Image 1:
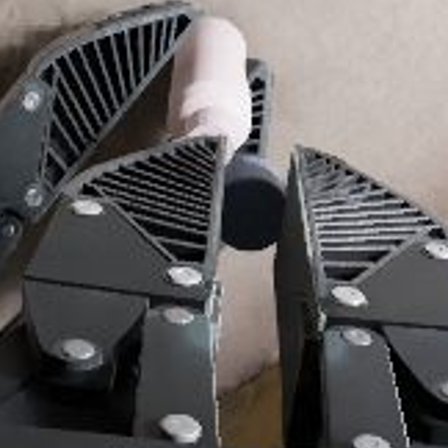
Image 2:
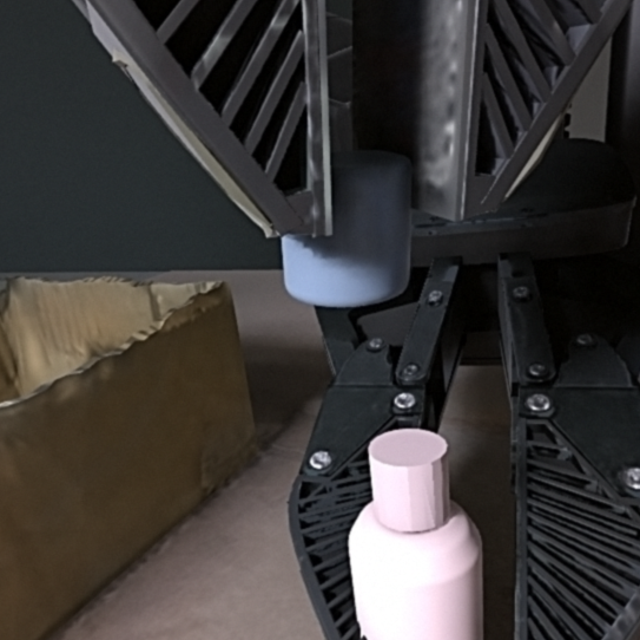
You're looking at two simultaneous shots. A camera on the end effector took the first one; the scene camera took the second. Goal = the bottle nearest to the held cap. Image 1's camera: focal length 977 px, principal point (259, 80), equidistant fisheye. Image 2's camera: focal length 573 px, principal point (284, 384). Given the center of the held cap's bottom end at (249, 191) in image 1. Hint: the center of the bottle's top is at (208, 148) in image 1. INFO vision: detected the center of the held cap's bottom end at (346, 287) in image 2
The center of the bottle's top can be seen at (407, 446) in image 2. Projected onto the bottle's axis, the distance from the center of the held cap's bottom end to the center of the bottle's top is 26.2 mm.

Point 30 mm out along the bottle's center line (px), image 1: (207, 208)
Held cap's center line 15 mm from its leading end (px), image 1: (250, 216)
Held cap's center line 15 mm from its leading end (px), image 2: (343, 158)
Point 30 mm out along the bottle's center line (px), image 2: (394, 242)
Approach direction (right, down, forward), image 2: [0.14, 0.92, 0.37]
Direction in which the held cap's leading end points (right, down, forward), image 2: [0.07, 0.87, 0.48]
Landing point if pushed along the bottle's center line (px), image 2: (364, 469)
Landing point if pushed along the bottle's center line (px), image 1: (245, 139)

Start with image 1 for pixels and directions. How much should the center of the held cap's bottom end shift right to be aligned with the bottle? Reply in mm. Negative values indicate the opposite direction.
-8.6

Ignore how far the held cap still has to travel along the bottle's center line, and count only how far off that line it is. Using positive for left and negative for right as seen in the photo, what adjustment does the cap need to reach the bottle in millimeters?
+8.6 mm

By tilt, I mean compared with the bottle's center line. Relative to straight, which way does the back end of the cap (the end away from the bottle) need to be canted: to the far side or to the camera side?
Far side

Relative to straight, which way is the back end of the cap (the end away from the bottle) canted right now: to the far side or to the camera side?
Camera side

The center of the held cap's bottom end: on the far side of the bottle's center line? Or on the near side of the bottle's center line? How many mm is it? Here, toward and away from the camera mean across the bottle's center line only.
Near side, 1.9 mm

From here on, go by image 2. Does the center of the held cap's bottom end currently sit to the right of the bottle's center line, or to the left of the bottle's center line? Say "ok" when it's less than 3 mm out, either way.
Left

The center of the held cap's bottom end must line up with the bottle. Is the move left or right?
Right
